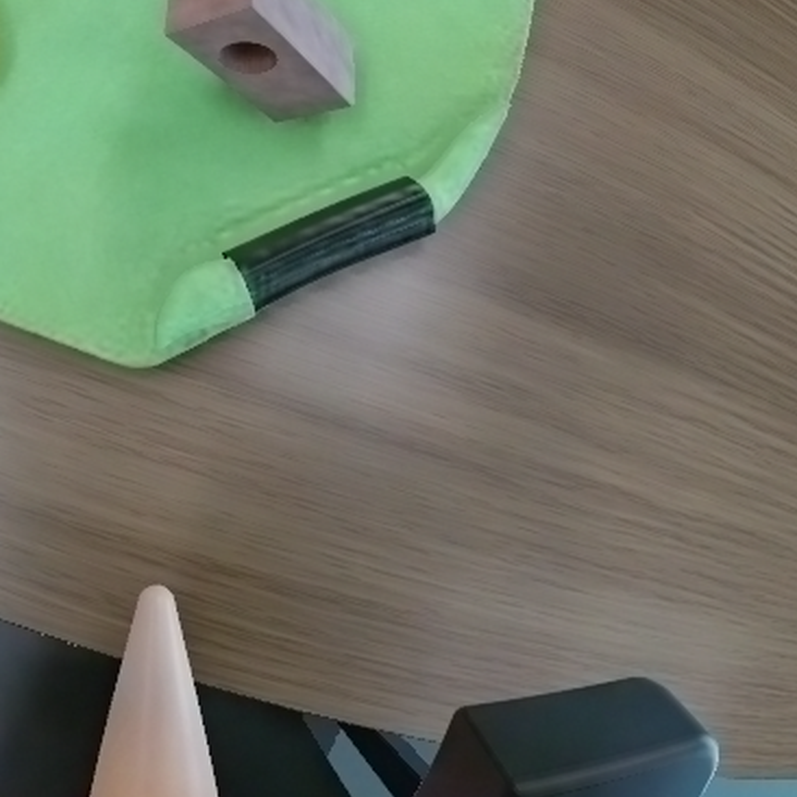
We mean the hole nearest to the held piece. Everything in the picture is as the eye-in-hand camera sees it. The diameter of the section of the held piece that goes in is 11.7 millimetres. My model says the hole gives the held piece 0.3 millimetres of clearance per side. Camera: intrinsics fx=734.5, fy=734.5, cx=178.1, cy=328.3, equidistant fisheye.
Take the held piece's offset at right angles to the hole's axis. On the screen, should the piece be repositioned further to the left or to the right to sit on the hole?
It should be repositioned further to the right.
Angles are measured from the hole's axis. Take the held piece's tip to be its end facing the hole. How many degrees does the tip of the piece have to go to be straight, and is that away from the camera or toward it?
6°, away from the camera
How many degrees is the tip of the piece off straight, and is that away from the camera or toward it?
6°, toward the camera
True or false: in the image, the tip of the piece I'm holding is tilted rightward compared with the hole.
False
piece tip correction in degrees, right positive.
4
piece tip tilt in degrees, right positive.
-4
